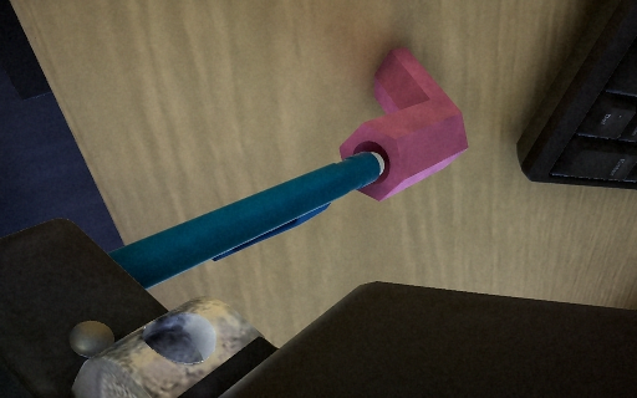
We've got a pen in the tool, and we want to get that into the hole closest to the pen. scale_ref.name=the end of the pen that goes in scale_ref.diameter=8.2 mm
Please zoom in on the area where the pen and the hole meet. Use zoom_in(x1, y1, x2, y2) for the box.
zoom_in(310, 80, 460, 230)
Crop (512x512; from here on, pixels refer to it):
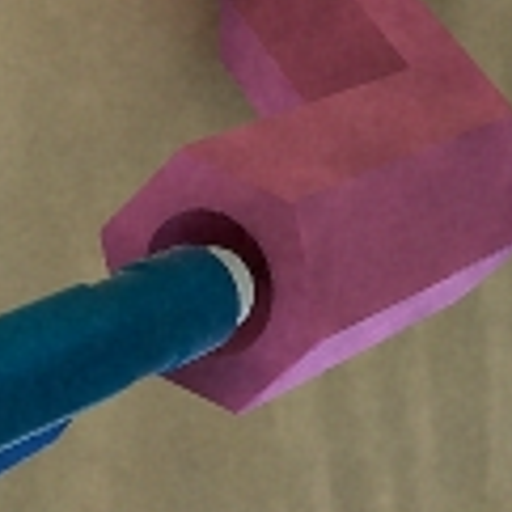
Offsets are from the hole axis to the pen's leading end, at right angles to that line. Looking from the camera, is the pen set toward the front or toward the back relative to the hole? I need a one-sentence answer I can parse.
It is set toward the front.
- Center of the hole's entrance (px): (207, 283)
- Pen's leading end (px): (221, 285)
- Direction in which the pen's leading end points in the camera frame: [0.59, -0.27, 0.76]
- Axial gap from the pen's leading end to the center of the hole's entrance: 2 mm
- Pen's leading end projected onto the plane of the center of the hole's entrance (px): (236, 279)
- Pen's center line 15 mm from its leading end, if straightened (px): (107, 335)
